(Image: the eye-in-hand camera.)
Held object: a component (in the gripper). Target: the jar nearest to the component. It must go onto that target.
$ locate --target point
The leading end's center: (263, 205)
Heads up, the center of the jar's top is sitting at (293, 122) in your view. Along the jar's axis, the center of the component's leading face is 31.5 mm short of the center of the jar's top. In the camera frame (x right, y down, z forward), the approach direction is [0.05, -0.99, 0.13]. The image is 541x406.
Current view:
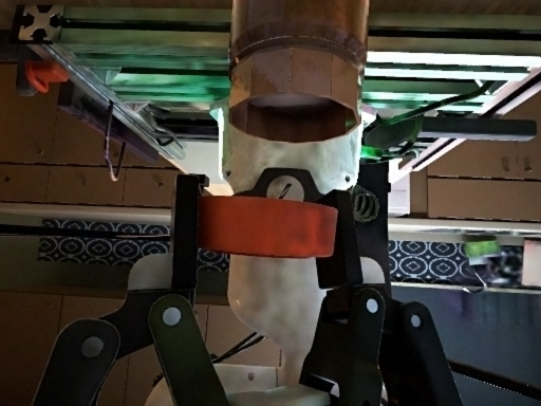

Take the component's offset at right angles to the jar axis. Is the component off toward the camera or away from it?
away
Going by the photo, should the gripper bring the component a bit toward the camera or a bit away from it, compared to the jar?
A bit toward the camera, 7.1 mm.
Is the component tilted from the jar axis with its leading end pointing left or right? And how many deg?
right, 1.1°
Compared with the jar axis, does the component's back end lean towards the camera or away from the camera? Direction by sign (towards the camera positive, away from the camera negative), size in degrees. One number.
-1.7
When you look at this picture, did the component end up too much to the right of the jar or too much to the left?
left
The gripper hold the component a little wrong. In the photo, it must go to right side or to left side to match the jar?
Right side
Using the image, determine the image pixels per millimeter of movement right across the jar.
2.6
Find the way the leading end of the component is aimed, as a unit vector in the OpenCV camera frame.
[0.07, -0.99, 0.10]
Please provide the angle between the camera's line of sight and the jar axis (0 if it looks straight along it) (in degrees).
68.3°
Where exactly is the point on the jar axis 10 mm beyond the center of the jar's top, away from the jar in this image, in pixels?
(291, 148)
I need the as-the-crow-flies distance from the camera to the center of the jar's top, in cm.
12.6 cm
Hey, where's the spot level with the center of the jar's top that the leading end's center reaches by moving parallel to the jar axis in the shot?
(268, 128)
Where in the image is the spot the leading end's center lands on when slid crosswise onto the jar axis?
(289, 204)
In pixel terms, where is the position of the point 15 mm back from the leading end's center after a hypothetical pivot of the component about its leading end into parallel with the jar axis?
(261, 244)
